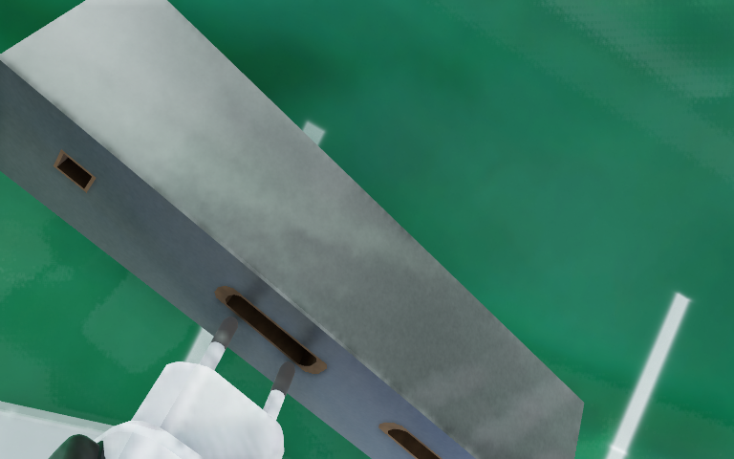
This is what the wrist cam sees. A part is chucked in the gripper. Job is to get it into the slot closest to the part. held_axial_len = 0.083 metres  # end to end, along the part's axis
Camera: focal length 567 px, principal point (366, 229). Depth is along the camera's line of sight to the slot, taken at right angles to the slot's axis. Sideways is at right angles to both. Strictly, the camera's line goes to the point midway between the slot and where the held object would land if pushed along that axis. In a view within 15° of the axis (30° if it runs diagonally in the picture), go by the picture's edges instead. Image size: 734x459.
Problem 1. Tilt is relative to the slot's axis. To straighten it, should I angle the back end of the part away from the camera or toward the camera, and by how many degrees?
Away from the camera, 16 degrees
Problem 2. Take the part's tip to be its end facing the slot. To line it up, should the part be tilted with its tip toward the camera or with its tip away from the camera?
Tilt it 16° with its tip toward the camera.
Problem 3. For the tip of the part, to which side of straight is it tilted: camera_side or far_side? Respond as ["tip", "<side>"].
["tip", "far_side"]
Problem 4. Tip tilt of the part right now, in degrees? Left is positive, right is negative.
+5°
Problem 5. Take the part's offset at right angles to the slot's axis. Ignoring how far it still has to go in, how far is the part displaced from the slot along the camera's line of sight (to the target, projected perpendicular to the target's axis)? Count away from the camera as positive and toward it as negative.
+6.8 mm
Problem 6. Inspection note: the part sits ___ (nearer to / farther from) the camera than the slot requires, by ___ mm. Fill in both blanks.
Farther from, 6.8 mm
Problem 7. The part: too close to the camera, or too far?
Too far
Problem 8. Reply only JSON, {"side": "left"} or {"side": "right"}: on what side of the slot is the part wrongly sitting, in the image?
{"side": "left"}
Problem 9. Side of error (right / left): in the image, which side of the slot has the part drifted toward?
Left
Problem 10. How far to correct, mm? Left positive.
-0.7 mm
